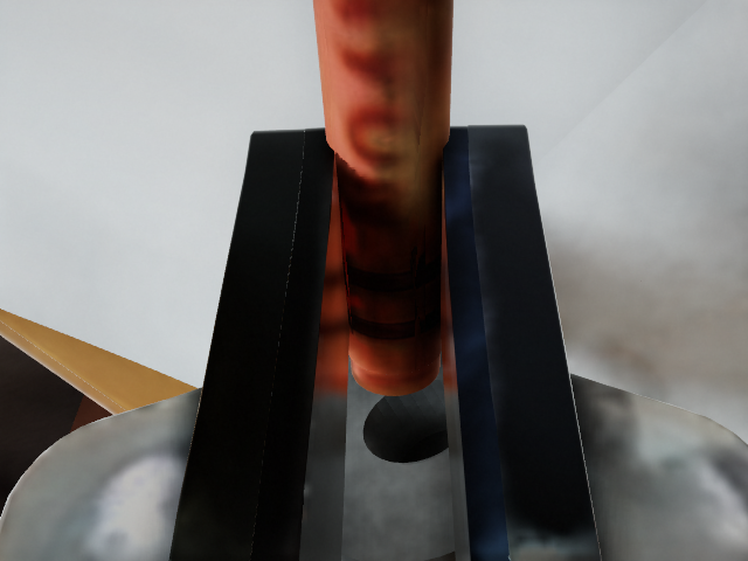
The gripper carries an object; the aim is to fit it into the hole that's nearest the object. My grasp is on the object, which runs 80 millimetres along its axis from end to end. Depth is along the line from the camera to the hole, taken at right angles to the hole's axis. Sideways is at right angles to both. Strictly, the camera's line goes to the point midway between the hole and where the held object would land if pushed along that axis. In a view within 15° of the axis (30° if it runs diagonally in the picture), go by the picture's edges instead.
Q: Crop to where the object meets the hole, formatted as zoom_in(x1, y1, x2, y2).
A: zoom_in(130, 120, 550, 540)
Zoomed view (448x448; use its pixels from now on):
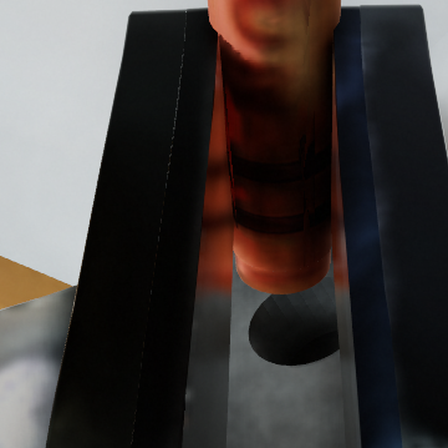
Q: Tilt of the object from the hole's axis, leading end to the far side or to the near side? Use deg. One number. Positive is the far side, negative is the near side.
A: 10
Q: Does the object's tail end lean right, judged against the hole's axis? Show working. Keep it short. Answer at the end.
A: Leading end at x=283, y=266
30 mm back along its center line: x=273, y=16
If it were straight, that would be at x=139, y=38
The difference has a component of 123.0 px right
At about 12.89 px/mm, that's 123.0 / 12.89 = 9.5 mm
Its tail end leans asin(9.5 / 30) = 18° that way, so its leading end points left
Answer: yes
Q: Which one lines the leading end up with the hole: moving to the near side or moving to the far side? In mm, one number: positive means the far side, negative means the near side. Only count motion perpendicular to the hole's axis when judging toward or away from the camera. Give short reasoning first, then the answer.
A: Leading end at x=283, y=266, hole at x=305, y=319
Gap along the axis ≈ 6.4 mm
Pushed straight in, it lands at x=305, y=302
Its miss has a component of 13.6 px to the far side
Scale that way ≈ 7.28 px/mm
Offset = 13.6 / 7.28 = 1.9 mm
Answer: -1.9
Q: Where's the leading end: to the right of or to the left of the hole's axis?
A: right
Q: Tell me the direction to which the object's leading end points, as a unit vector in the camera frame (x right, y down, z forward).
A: [0.04, 0.71, 0.70]
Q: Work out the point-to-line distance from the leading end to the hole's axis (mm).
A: 2.1 mm
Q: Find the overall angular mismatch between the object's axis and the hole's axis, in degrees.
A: 21°
